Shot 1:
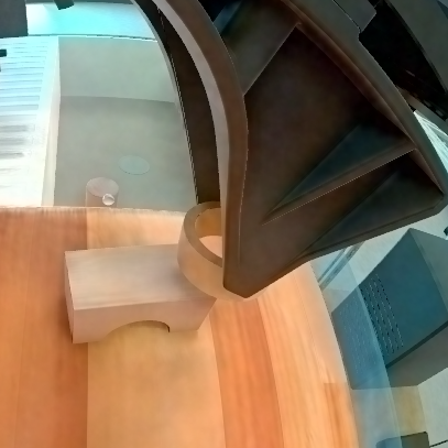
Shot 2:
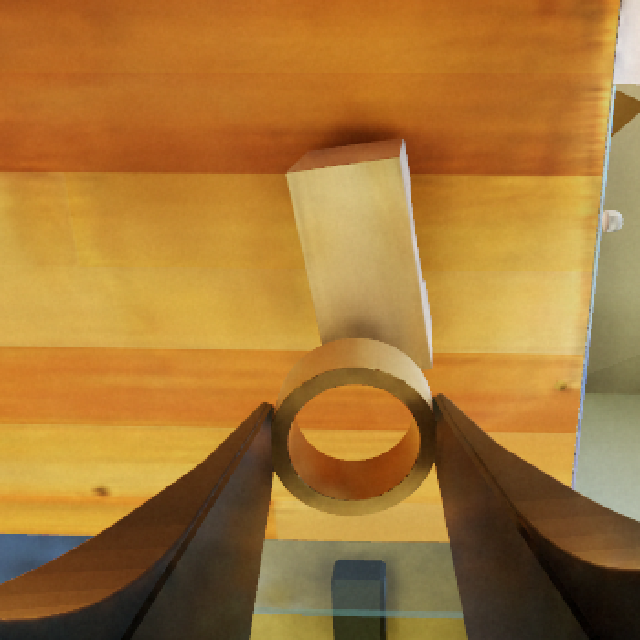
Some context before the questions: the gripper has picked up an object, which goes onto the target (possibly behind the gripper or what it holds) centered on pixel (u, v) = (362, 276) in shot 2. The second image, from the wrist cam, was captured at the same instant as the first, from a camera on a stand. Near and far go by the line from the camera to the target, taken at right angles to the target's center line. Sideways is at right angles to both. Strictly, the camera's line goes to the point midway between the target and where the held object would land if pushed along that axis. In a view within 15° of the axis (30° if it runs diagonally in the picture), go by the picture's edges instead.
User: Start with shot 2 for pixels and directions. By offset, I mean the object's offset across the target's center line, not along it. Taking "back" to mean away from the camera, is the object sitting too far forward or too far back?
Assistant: too far back
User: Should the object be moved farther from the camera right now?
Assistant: No
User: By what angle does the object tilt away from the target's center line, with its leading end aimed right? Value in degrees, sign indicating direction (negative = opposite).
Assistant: -5
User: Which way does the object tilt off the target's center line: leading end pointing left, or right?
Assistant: Left
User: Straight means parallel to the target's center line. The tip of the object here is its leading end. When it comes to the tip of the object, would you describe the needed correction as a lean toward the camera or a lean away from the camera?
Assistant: Toward
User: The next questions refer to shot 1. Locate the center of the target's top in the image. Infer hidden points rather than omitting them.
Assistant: (141, 272)
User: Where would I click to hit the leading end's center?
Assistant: (224, 262)
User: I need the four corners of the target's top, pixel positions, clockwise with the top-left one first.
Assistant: (63, 251), (197, 241), (219, 296), (72, 310)
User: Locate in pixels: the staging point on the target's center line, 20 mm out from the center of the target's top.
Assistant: (150, 239)
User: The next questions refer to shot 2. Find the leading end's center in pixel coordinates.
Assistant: (355, 408)
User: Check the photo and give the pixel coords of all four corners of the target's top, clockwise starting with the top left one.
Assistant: (284, 171), (400, 155), (433, 370), (328, 382)
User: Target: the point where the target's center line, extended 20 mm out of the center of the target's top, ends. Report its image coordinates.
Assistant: (354, 309)
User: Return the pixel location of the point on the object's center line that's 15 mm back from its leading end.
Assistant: (354, 443)
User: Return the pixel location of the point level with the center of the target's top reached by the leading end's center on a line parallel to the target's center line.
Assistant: (359, 383)
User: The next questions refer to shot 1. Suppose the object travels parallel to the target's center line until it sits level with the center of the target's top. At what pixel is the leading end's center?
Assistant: (215, 279)
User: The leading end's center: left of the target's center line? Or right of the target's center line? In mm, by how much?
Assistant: Right, 29.4 mm
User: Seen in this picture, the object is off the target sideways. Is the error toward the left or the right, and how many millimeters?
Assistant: Toward the right, 29.4 mm
